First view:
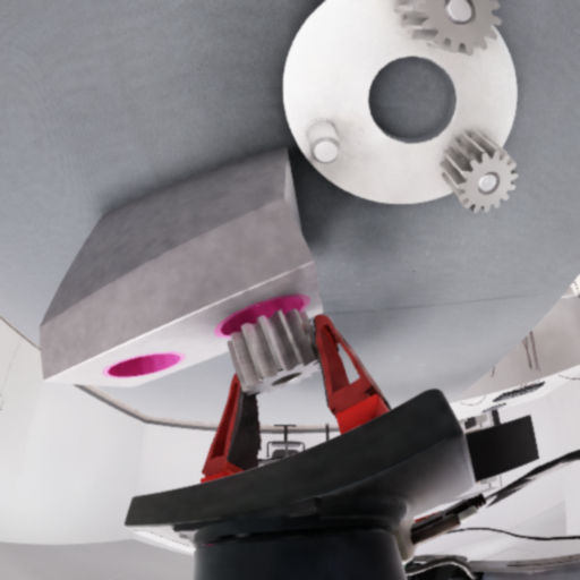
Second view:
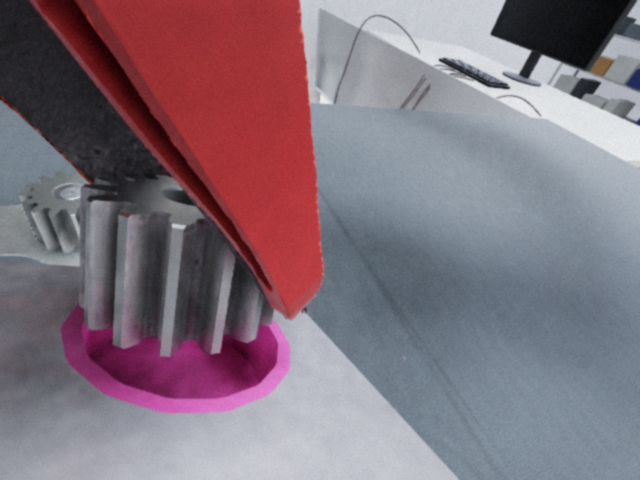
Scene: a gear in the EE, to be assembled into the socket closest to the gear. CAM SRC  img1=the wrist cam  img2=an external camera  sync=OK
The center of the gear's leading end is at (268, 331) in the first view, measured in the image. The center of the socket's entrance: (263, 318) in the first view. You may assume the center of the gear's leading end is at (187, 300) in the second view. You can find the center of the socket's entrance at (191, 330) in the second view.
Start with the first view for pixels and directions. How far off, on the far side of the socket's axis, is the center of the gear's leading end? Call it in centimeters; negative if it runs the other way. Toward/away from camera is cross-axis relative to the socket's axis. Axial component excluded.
-0.30
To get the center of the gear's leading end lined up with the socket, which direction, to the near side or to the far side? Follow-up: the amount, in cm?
0.30 cm to the far side
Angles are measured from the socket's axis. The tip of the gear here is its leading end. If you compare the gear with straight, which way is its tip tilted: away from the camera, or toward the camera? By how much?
Away from the camera, 8.1 degrees
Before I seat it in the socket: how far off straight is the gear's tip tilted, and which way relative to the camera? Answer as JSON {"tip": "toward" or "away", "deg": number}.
{"tip": "away", "deg": 8.1}
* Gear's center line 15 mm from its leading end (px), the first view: (278, 359)
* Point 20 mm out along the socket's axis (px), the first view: (276, 354)
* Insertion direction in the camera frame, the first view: [-0.36, -0.87, 0.33]
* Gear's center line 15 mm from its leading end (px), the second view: (194, 242)
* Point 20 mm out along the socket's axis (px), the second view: (213, 258)
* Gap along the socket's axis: 0.81 cm
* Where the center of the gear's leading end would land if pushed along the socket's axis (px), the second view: (179, 329)
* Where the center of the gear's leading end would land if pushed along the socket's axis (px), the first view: (262, 316)
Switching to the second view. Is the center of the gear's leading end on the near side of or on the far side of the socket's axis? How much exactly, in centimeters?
0.05 cm to the near side
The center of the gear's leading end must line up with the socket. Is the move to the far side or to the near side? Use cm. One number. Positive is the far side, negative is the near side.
0.05
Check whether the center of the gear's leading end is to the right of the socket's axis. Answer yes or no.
No
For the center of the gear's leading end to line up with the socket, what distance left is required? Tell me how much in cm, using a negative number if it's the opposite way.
-0.29
